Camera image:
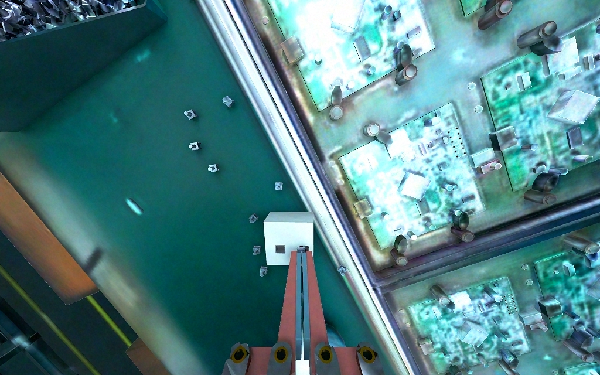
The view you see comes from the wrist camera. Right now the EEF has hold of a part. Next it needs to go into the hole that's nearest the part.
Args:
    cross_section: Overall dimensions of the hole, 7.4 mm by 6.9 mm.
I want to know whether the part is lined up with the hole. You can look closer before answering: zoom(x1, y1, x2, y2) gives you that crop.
zoom(250, 190, 350, 290)
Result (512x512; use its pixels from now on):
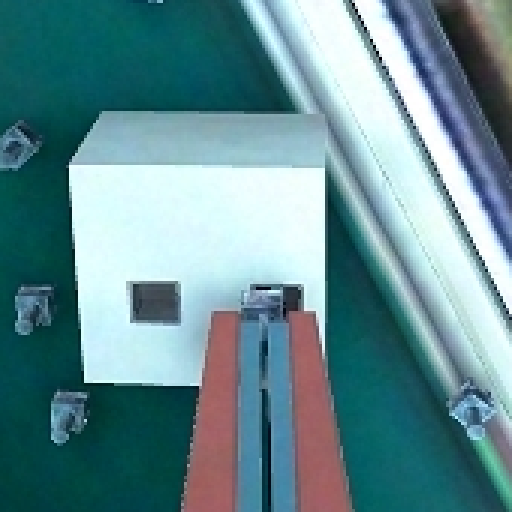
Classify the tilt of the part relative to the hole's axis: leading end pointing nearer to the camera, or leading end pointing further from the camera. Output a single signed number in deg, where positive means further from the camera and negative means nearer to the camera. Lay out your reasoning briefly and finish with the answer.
Leading end at [264, 298]
10 mm back along its center line: [263, 345]
If it were straight, that would be at [260, 334]
The difference has a component of 10.8 px further from the camera
At about 5.79 px/mm, that's 10.8 / 5.79 = 1.9 mm
Its back end leans asin(1.9 / 10) = 11° that way, so its leading end points nearer to the camera
So: -11
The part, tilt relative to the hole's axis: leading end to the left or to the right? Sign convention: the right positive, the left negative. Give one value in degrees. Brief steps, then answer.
Leading end at [264, 298]
10 mm back along its center line: [263, 345]
If it were straight, that would be at [260, 334]
The difference has a component of 4.6 px to the right
At about 6.63 px/mm, that's 4.6 / 6.63 = 0.7 mm
Its back end leans asin(0.7 / 10) = 4° that way, so its leading end points to the left
So: -4
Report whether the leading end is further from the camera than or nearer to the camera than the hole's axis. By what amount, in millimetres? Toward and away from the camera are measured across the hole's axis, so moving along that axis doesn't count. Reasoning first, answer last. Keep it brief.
Leading end at [264, 298], hole at [277, 306]
Gap along the axis ≈ 1.9 mm
Pushed straight in, it lands at [265, 291]
Its miss has a component of 12.9 px nearer to the camera
Scale that way ≈ 5.43 px/mm
Offset = 12.9 / 5.43 = 2.4 mm
So: nearer, 2.4 mm
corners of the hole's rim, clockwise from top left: [254, 286], [299, 287], [300, 325], [255, 324]
